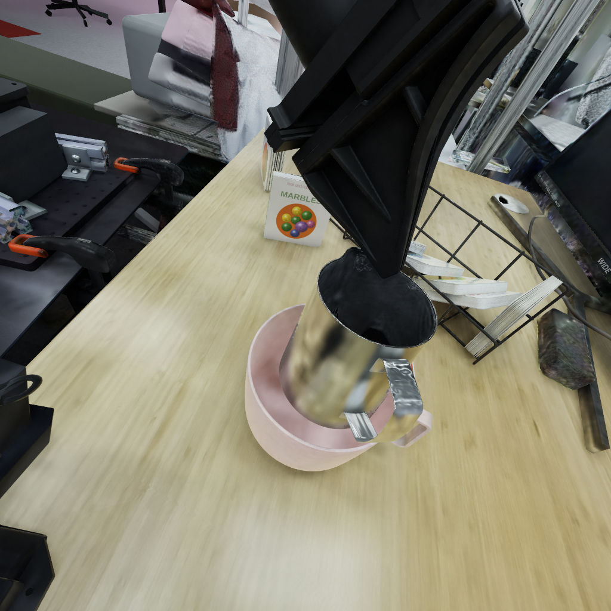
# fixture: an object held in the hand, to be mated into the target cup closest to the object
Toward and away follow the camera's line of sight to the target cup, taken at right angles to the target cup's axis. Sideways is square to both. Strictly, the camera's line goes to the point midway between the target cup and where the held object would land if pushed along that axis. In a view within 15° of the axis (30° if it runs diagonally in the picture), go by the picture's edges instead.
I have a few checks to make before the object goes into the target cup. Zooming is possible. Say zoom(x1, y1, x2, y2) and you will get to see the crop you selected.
zoom(110, 200, 470, 560)
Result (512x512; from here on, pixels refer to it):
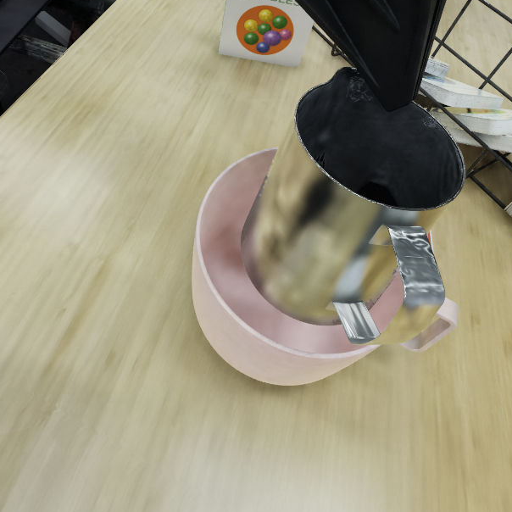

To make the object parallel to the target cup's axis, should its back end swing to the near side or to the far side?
near side

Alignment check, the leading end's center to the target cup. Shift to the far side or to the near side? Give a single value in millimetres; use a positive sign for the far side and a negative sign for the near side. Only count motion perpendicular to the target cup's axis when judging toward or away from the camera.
+14.0
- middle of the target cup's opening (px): [313, 233]
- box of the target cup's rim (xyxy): [200, 148, 418, 353]
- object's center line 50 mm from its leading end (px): [348, 192]
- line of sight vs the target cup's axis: 35 deg
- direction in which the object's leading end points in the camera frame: [-0.25, 0.68, 0.69]
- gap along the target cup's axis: 5.5 mm
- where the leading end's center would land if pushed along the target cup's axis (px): [309, 258]
